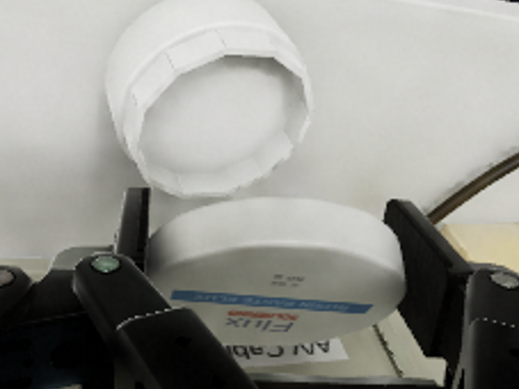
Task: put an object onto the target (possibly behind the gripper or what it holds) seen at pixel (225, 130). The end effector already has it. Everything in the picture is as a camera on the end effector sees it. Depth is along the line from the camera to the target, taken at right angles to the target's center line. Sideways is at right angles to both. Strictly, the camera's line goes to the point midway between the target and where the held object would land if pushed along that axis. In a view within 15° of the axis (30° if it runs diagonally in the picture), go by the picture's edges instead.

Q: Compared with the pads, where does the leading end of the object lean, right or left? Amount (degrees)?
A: 0 degrees
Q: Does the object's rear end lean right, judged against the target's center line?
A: No
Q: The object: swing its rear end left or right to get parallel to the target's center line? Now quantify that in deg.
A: 20 degrees right
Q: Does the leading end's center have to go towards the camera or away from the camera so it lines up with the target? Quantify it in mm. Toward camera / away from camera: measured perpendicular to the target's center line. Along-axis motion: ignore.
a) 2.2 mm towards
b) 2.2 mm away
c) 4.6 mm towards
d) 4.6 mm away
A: c
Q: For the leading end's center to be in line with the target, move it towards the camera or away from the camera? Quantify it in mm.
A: 4.6 mm towards
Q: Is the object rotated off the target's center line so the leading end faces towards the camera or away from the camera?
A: Towards
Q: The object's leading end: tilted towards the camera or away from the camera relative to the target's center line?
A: Towards
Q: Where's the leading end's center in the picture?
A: (267, 258)
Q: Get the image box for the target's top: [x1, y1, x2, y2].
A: [131, 48, 314, 198]
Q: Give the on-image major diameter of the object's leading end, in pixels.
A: 257
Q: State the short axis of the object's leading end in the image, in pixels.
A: 111
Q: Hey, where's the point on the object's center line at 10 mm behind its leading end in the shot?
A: (270, 295)
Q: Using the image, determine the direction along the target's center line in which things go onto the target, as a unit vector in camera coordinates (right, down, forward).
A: [-0.28, -0.66, 0.69]
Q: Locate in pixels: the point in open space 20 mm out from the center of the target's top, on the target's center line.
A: (248, 176)
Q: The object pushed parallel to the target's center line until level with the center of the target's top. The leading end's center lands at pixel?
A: (215, 147)
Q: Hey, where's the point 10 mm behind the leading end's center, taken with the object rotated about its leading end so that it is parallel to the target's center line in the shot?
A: (282, 290)
